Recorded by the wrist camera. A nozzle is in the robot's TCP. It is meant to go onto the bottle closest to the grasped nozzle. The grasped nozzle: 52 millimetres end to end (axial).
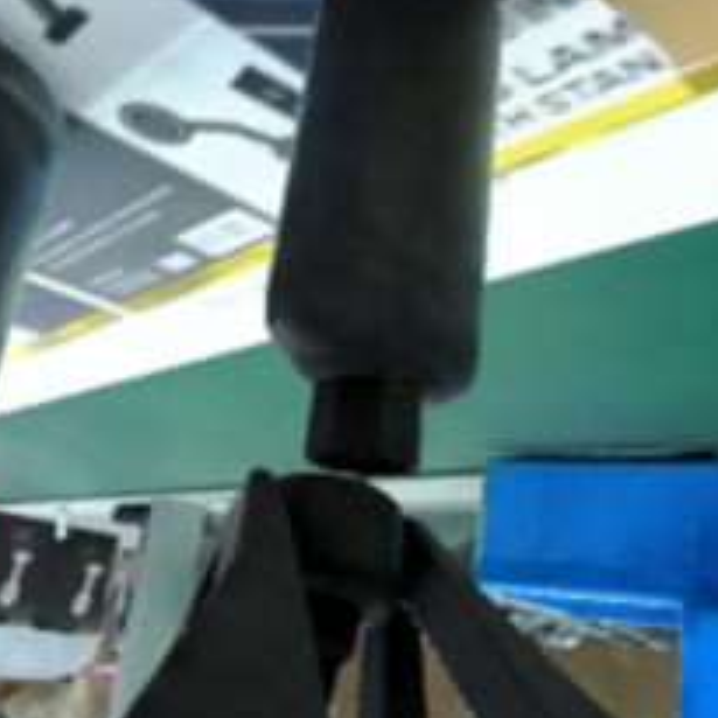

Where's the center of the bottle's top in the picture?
(361, 466)

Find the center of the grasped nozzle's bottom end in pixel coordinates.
(327, 510)

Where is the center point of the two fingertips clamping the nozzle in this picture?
(323, 519)

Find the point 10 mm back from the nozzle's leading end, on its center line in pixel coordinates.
(320, 565)

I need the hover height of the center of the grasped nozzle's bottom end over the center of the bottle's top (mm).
8.4

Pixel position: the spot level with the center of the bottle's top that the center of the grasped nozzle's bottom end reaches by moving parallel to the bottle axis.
(333, 462)

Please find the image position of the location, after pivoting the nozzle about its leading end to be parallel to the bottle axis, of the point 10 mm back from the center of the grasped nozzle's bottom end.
(319, 570)

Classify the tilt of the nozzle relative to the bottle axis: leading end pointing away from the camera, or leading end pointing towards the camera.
Away

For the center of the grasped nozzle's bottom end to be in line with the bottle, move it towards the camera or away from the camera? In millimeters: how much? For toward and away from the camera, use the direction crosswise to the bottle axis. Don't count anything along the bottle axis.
Hard to tell from this view: probably between 6.0 mm towards and 8.0 mm away. A closer look or another angle would help.
